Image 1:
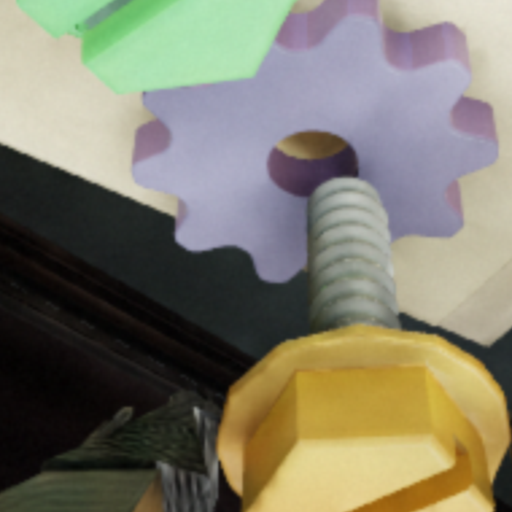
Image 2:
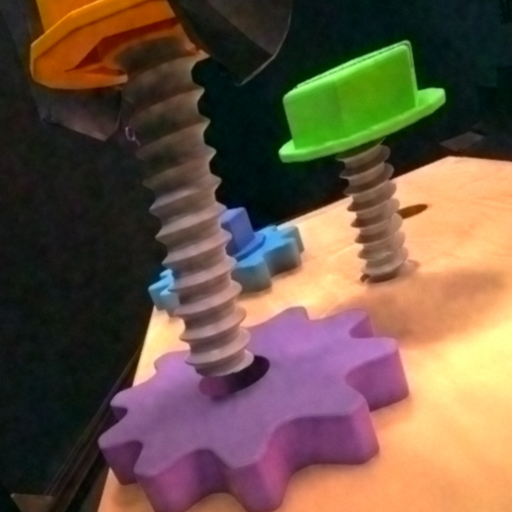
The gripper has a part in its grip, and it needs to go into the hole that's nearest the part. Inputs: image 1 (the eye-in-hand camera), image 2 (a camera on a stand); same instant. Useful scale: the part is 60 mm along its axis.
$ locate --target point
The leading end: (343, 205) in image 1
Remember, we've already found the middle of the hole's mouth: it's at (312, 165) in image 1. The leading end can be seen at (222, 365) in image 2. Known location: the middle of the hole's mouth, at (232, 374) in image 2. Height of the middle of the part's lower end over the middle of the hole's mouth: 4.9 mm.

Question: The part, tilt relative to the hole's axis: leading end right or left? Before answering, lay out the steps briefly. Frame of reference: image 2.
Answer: Leading end at (222, 365)
50 mm back along its center line: (149, 22)
If it were straight, that would be at (87, 38)
The difference has a component of 65.1 px right
At about 7.71 px/mm, that's 65.1 / 7.71 = 8.4 mm
Its back end leans asin(8.4 / 50) = 10° that way, so its leading end points left
Answer: Left
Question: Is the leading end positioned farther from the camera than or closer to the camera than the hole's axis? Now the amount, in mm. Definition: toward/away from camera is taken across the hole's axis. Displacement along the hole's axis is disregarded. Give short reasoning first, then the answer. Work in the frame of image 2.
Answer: Image 2: leading end at (222, 365), hole at (232, 374)
Image 1: leading end at (343, 205), hole at (312, 165)
Let g be the gap along the axis, d the offset away from image 2's camera, and s the offset to the right in image 2
s ≈ -1.1 mm
In image 2 it looks 2.1 mm out along the axis: 0.91 g + 0.42 d = 2.1
In image 1 it looks 4.5 mm across the axis (right is positive): -0.89 d + 0.45 s = 4.5
Solving: g = 4.9 mm, d = -5.6 mm
Answer: Closer, 5.6 mm
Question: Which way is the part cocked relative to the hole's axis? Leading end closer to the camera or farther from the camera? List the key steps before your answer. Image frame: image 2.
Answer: If it were straight, the part would be seen about 66° from end-on
It's seen about 71° from end-on
Its back end leans 71 - 66 = 5° farther from the camera, so its leading end points closer to the camera
Answer: Closer
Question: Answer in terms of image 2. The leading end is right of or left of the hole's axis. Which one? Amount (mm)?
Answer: Left, 1.1 mm
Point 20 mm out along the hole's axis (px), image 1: (313, 266)
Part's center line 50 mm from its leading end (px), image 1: (359, 451)
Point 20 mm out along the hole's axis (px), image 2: (191, 272)
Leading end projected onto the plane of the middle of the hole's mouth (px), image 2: (232, 389)
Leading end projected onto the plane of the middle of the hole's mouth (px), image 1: (342, 182)
